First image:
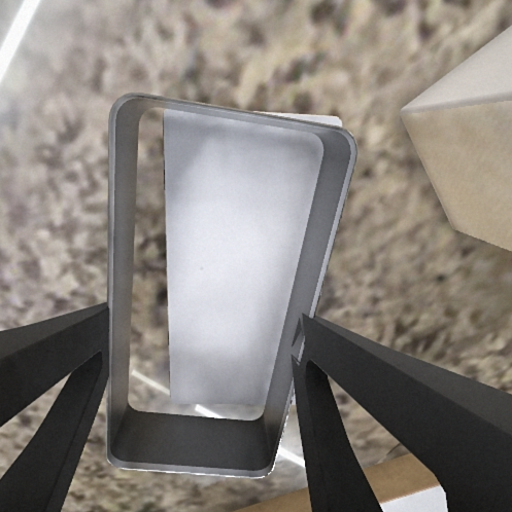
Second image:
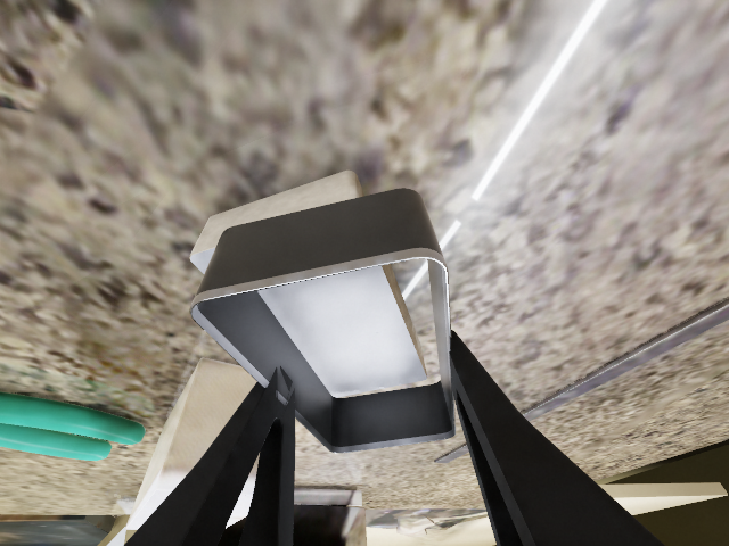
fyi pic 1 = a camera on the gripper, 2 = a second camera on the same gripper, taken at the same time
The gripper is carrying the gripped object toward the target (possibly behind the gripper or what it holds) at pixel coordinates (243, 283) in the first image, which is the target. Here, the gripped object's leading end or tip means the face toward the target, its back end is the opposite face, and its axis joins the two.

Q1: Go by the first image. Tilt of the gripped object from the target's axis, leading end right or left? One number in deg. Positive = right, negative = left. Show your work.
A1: Leading end at [212, 293]
20 mm back along its center line: [210, 325]
If it were straight, that would be at [210, 325]
The difference has a component of 0.2 px left
At about 3.77 px/mm, that's 0.2 / 3.77 = 0.1 mm
Its back end leans asin(0.1 / 20) = 0° that way
So: 0
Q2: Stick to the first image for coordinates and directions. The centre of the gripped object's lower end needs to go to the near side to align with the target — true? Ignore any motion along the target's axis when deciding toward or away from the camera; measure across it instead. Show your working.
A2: The first image: leading end at [212, 293], target at [243, 283]
The second image: leading end at [361, 329], target at [338, 334]
Let g be the gap along the axis, d the offset away from the first image's camera, and s the offset to the right in the first image
s ≈ -10.1 mm
In the first image it looks 1.6 mm out along the axis: 0.4 g + 0.91 d + 0.11 s = 1.6
In the second image it looks -1.4 mm out along the axis: 0.83 g - 0.5 d + 0.25 s = -1.4
Solving: g = 2.5 mm, d = 1.9 mm
So: Yes
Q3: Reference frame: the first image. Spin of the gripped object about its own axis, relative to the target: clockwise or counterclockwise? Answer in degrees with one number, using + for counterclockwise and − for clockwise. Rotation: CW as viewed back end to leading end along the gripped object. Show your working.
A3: Across its leading end, its midline runs from [130, 283] to [291, 302]
Matched to the target, that would run from [130, 290] to [292, 296]
So it's rolled about 5° clockwise
So: -5
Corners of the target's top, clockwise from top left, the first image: [161, 103], [346, 115], [299, 406], [168, 404]
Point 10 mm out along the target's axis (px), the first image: [245, 296]
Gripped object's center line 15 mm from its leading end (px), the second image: [364, 369]
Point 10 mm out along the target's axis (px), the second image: [338, 358]
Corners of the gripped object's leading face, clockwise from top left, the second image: [210, 230], [422, 182], [442, 383], [333, 400]
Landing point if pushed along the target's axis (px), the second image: [361, 324]
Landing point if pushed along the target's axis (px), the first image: [212, 290]
